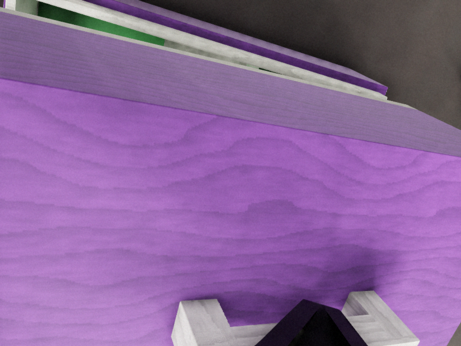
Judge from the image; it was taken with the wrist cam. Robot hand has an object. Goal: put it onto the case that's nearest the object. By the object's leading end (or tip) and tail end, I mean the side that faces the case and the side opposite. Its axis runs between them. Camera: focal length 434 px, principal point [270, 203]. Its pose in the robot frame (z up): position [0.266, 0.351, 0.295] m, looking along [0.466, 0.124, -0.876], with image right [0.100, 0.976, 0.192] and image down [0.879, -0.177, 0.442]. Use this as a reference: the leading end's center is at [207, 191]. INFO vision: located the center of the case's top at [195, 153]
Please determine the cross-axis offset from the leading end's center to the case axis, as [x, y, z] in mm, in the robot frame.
[-7.0, -2.3, 0.0]
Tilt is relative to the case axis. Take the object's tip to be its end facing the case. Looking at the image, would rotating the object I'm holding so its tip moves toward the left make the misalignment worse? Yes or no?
Yes
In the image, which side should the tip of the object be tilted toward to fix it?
Right
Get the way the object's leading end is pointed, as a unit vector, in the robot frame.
[-0.10, -0.22, -0.97]
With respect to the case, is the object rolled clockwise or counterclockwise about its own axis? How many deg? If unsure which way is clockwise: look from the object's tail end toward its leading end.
counterclockwise, 1.2°
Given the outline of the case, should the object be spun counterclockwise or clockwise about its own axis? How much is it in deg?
clockwise, 1.2°
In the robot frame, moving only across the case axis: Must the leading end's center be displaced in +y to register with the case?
no
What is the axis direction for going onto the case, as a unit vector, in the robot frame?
[0.00, 0.00, -1.00]
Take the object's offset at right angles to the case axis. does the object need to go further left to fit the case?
yes
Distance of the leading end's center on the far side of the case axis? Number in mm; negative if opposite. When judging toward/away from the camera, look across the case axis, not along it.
+6.8
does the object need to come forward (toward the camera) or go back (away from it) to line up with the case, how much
forward, 6.8 mm
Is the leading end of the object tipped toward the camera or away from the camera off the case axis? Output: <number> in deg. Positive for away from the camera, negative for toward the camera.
-5.5
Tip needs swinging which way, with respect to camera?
Away from the camera.
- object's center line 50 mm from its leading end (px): [251, 260]
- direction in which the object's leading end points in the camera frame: [-0.41, -0.48, 0.77]
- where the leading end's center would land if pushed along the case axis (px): [203, 165]
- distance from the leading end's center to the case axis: 7.3 mm
